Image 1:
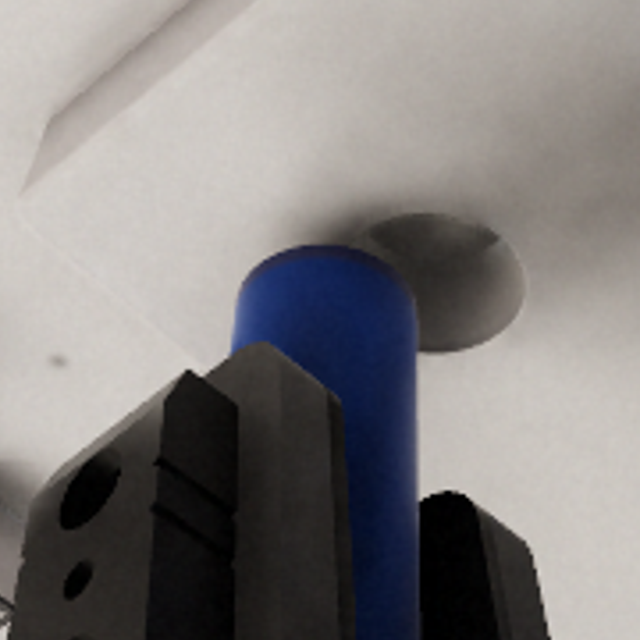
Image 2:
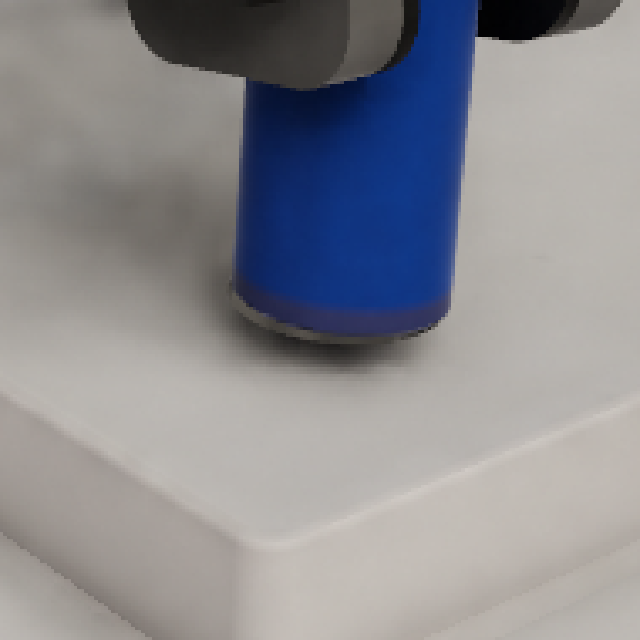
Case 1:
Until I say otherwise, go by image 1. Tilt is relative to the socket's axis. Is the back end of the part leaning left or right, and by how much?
Right, 3°
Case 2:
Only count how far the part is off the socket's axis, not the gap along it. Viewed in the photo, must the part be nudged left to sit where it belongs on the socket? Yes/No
No
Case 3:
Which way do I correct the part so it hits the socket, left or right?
right
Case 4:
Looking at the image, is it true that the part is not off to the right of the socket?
Yes
